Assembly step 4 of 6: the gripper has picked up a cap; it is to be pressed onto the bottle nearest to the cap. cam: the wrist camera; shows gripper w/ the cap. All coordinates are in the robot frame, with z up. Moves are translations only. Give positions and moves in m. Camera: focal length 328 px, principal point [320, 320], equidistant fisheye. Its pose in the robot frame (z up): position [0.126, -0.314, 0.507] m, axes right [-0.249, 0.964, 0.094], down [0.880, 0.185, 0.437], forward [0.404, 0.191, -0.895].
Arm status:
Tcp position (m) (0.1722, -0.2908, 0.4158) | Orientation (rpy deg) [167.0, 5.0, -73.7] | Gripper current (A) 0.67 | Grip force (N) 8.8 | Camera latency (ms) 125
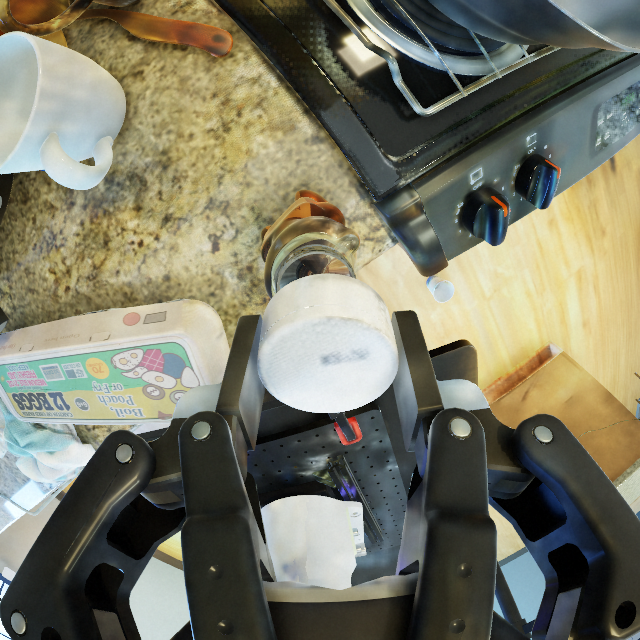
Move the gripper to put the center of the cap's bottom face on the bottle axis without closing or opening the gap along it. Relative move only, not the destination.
(-0.0002, -0.0001, 0.0000)
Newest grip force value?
8.8 N
